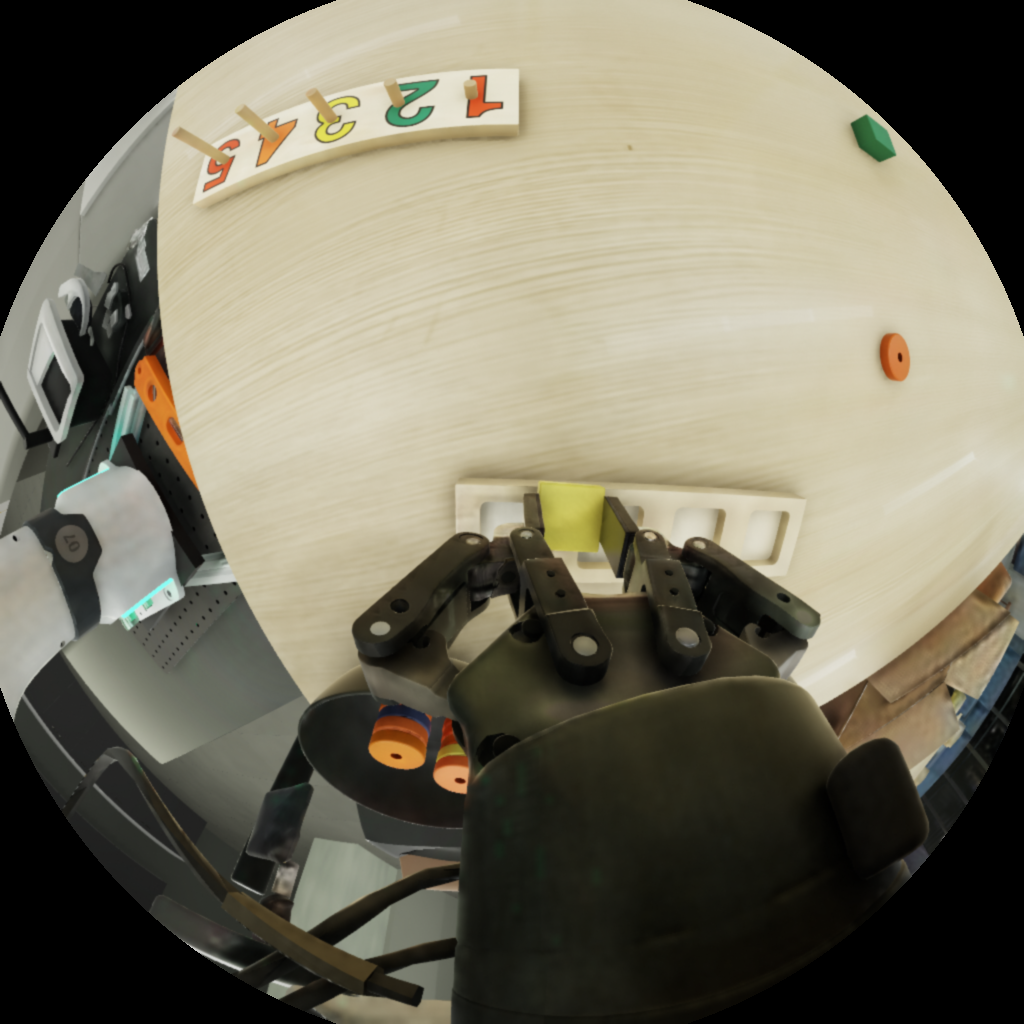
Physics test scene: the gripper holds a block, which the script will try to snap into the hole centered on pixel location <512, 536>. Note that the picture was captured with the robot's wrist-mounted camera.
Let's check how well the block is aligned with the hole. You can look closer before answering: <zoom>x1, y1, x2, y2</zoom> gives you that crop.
<zoom>440, 360, 740, 660</zoom>
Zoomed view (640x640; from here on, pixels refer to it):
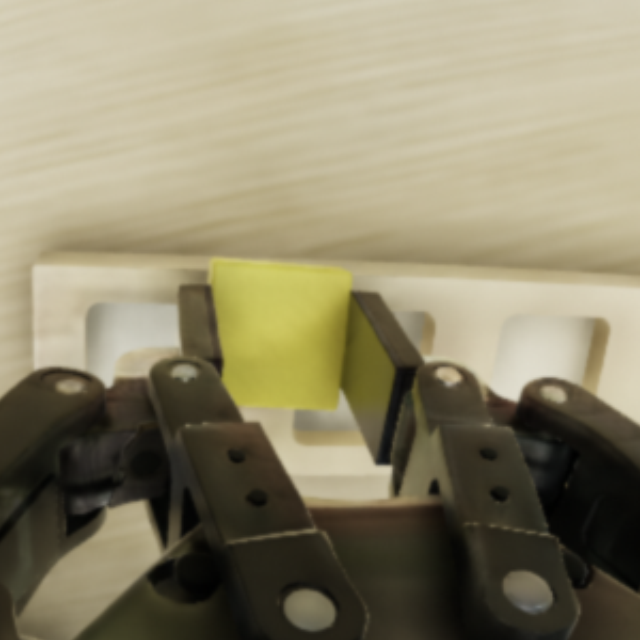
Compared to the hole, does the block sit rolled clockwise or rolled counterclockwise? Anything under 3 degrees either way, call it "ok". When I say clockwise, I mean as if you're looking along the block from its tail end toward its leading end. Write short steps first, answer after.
Across its leading end, its midline runs from [263, 396] to [276, 261]
Matched to the hole, that would run from [266, 396] to [273, 261]
So it's rolled about 2° clockwise
Final answer: ok
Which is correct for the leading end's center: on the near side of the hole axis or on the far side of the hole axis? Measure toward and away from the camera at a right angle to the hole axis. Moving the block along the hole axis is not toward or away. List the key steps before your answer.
Leading end at [270, 329], hole at [154, 376]
Gap along the axis ≈ 7.0 mm
Pushed straight in, it lands at [266, 319]
Its miss has a component of 34.4 px to the near side
Scale that way ≈ 3.95 px/mm
Offset = 34.4 / 3.95 = 8.7 mm
Final answer: near side
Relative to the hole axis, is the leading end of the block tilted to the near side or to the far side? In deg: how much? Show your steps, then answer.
Leading end at [270, 329]
10 mm back along its center line: [277, 338]
If it were straight, that would be at [276, 345]
The difference has a component of 6.5 px to the near side
At about 4.34 px/mm, that's 6.5 / 4.34 = 1.5 mm
Its tail end leans asin(1.5 / 10) = 9° that way, so its leading end points to the far side
Final answer: far side, 9 degrees
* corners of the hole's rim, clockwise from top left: [85, 301], [229, 306], [219, 445], [84, 441]
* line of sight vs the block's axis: 14 degrees
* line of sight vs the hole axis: 23 degrees
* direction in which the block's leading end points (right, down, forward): [-0.02, -0.17, 0.98]
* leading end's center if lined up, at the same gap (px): [154, 387]
